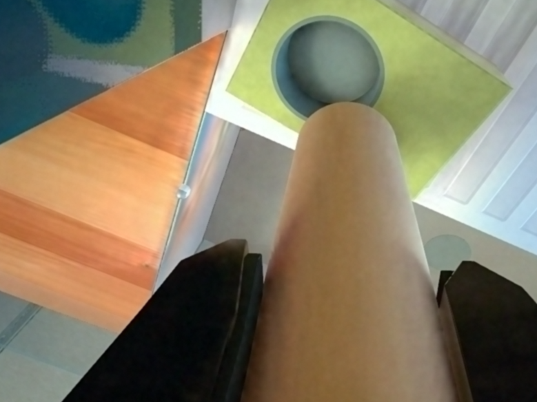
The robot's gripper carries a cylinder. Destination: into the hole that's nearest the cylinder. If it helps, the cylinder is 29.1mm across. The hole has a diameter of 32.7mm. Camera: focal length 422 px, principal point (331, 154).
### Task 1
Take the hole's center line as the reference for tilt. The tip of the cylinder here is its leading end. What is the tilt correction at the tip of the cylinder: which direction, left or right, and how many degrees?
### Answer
Right, 5.2°

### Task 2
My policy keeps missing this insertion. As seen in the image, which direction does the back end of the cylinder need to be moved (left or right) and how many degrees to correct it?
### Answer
Left, 5.2 degrees

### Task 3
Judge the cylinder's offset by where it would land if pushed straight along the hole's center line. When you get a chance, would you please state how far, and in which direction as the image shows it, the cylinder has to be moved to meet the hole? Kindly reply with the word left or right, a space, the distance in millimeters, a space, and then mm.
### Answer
left 12.2 mm

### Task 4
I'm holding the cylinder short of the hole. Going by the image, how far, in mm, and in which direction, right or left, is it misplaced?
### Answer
12.2 mm, right

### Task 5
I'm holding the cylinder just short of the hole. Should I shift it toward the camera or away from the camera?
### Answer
I should shift it toward the camera.

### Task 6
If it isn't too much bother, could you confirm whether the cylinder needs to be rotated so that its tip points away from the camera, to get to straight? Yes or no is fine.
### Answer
No

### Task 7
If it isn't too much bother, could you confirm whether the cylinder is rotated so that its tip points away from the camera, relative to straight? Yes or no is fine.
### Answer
Yes

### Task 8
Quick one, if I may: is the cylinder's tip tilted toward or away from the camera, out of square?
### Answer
Away
